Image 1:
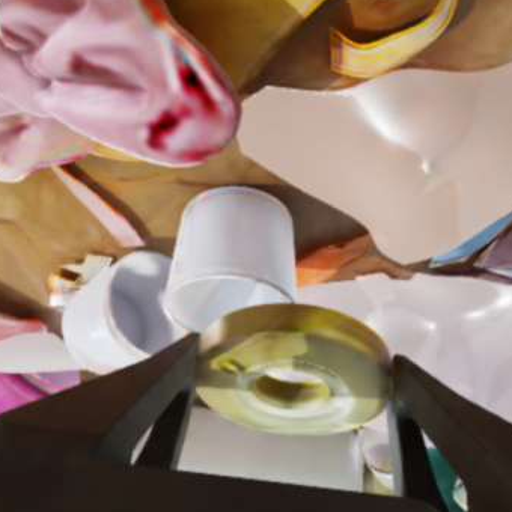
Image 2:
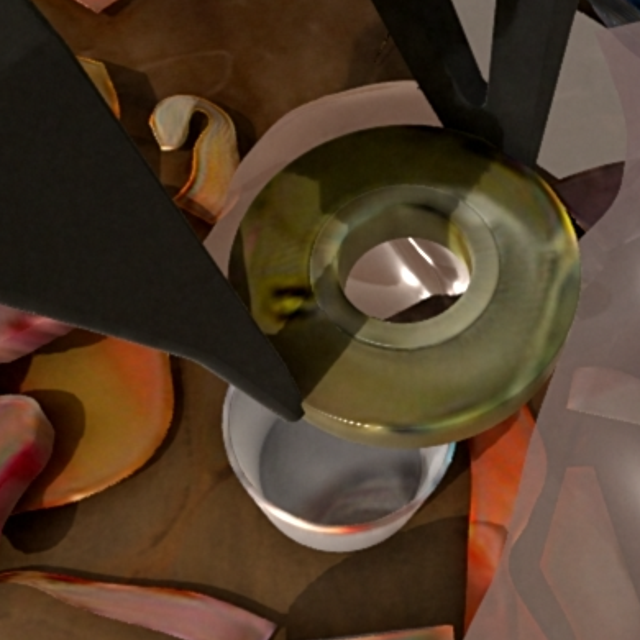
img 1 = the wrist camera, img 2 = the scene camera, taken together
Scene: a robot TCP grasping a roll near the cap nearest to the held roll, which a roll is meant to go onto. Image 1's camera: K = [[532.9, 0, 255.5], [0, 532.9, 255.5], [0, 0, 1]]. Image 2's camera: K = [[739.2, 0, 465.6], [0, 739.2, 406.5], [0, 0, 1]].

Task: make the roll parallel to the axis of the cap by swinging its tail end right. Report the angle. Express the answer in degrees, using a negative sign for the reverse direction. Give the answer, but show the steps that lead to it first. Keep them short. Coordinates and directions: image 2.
Leading end at (408, 293)
10 mm back along its center line: (404, 261)
If it were straight, that would be at (414, 264)
The difference has a component of 9.6 px left
At about 6.19 px/mm, that's 9.6 / 6.19 = 1.6 mm
Its tail end leans asin(1.6 / 10) = 9° that way, so its leading end points right
=> 9

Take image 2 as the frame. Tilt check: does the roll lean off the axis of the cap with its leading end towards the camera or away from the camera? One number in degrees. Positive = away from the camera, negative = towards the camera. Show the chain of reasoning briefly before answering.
Leading end at (408, 293)
10 mm back along its center line: (404, 261)
If it were straight, that would be at (414, 264)
The difference has a component of 1.1 px away from the camera
At about 5.4 px/mm, that's 1.1 / 5.4 = 0.2 mm
Its tail end leans asin(0.2 / 10) = 1° that way, so its leading end points towards the camera
=> -1

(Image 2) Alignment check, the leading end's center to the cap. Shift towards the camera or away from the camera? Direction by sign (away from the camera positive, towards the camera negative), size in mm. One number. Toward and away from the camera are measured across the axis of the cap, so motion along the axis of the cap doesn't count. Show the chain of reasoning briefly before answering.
Image 2: leading end at (408, 293), cap at (343, 416)
Image 1: leading end at (293, 362), cap at (230, 312)
Let g be the gap along the axis, d the offset away from image 2's camera, and s the offset to the right in image 2
s ≈ 8.8 mm
In image 2 it looks 21.9 mm out along the axis: 0.31 g + 0.94 d - 0.09 s = 21.9
In image 1 it looks 13.5 mm out along the axis: 0.88 g - 0.29 d + 0.38 s = 13.5
Solving: g = 17.6 mm, d = 18.3 mm
=> -18.3

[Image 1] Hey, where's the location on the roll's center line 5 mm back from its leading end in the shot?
(292, 376)

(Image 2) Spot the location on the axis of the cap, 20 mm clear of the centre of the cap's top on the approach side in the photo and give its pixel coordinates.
(344, 377)

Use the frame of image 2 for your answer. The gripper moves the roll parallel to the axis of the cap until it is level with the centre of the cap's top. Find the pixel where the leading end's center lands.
(400, 335)

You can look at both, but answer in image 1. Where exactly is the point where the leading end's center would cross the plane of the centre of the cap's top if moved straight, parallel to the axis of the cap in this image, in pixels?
(292, 310)

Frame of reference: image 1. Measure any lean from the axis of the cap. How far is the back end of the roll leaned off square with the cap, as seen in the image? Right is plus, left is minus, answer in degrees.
-4°
